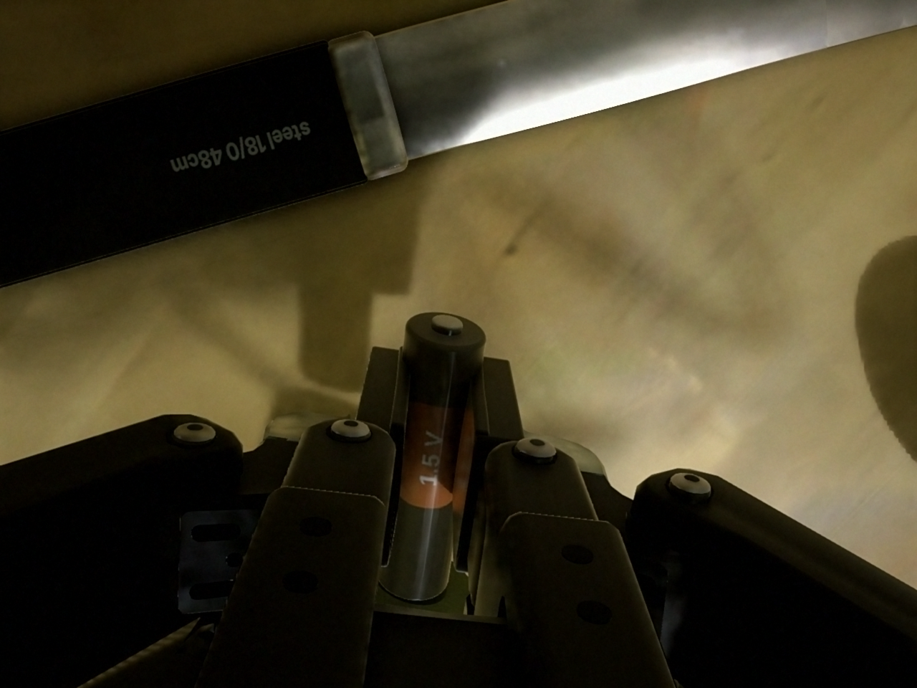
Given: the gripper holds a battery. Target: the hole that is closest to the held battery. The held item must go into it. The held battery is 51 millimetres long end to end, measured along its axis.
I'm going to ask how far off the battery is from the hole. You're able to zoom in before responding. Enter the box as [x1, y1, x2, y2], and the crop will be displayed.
[110, 188, 610, 688]
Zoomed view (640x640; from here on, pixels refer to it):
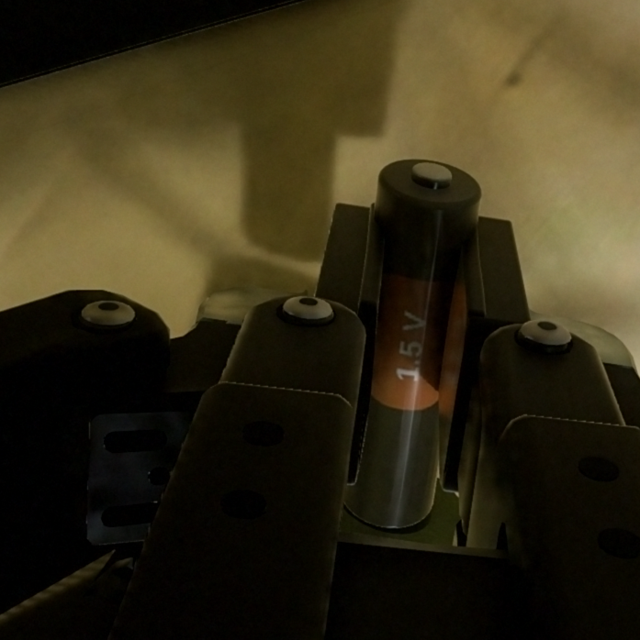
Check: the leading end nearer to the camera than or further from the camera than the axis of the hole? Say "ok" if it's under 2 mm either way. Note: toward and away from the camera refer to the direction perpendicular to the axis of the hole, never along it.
nearer
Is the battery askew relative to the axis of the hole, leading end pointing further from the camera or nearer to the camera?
further
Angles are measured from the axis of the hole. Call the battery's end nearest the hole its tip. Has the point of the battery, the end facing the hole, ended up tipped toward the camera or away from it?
Away from it
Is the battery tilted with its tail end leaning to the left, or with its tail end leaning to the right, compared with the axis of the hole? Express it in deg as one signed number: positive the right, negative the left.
-7
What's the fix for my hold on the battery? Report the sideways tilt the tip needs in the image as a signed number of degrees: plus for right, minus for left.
-7°
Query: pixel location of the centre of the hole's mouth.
(381, 499)
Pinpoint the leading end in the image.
(385, 499)
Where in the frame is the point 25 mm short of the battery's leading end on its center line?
(411, 350)
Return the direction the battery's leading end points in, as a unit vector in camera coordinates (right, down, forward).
[-0.16, 0.90, 0.41]
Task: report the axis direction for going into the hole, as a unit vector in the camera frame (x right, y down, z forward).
[-0.30, 0.91, 0.29]
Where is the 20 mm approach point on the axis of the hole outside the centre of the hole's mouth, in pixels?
(421, 383)
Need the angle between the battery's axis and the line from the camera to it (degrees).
51
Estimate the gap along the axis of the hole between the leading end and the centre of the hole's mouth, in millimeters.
4.8
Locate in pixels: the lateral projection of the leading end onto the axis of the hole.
(391, 472)
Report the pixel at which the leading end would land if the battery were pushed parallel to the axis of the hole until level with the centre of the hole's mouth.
(376, 527)
